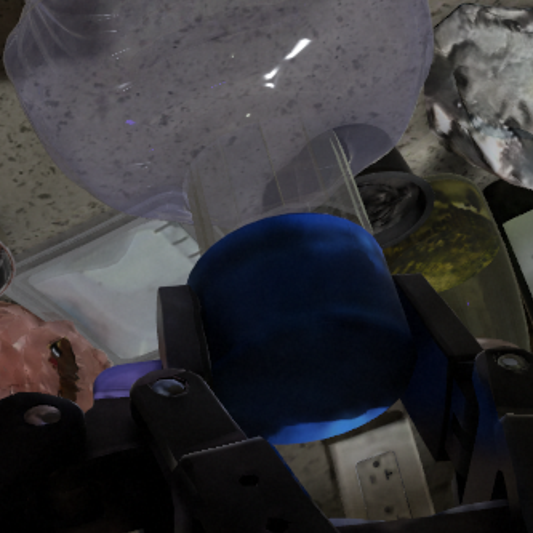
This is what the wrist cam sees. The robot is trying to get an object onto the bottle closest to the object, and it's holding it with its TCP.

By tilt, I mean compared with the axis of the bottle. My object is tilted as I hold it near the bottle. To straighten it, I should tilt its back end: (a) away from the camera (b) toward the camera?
a

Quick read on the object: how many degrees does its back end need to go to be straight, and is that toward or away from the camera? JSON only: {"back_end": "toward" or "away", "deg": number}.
{"back_end": "away", "deg": 9}
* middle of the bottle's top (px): [289, 254]
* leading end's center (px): [284, 281]
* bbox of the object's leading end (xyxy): [184, 209, 382, 342]
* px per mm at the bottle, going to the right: 4.8
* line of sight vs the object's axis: 52°
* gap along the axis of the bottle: 5.7 mm
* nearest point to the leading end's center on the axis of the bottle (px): [295, 277]
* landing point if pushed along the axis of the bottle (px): [278, 258]
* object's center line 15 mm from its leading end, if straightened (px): [302, 346]
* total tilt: 9°
